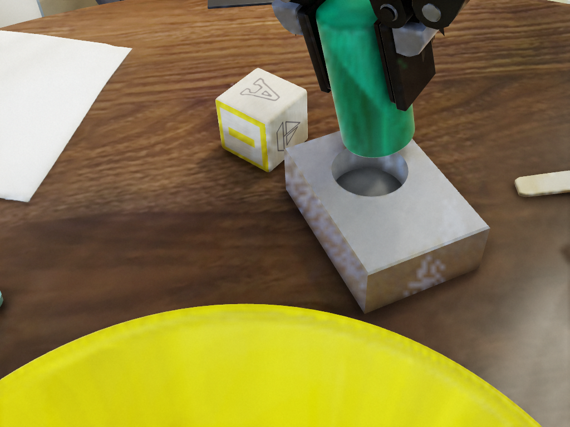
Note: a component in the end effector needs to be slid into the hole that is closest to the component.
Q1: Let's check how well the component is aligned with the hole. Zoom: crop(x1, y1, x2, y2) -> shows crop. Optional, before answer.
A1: crop(240, 0, 510, 270)
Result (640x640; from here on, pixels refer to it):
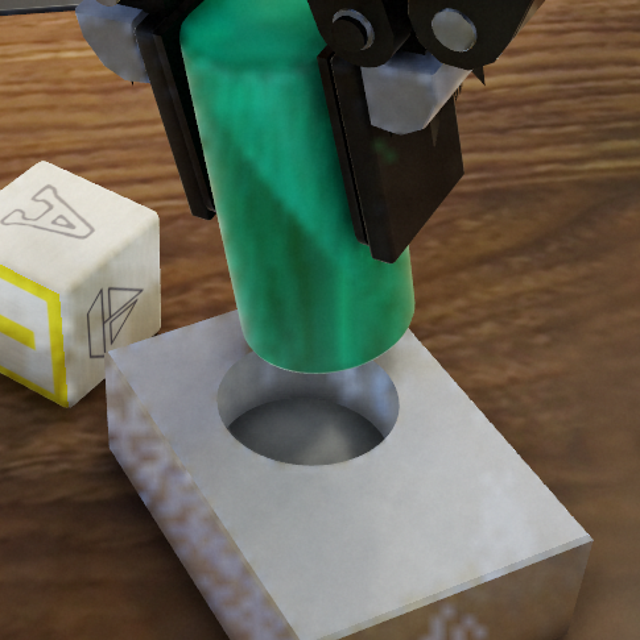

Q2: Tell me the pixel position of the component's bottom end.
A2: (327, 316)

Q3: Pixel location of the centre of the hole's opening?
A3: (307, 400)

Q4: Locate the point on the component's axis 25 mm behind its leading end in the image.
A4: (308, 199)

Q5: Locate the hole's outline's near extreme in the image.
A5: (302, 465)

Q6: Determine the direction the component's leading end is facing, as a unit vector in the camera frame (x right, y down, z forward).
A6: [0.22, 0.66, 0.72]

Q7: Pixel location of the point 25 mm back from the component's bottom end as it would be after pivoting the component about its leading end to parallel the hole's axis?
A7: (337, 196)

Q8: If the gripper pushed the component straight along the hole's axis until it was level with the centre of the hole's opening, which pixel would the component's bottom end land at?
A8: (325, 349)

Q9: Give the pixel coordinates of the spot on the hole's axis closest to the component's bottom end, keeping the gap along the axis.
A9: (310, 367)

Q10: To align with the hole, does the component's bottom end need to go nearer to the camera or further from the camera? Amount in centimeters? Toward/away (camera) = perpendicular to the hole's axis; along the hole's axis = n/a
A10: 1.30 cm nearer

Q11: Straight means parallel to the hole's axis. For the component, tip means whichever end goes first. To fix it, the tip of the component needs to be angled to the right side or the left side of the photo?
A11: It needs to be angled to the left side.
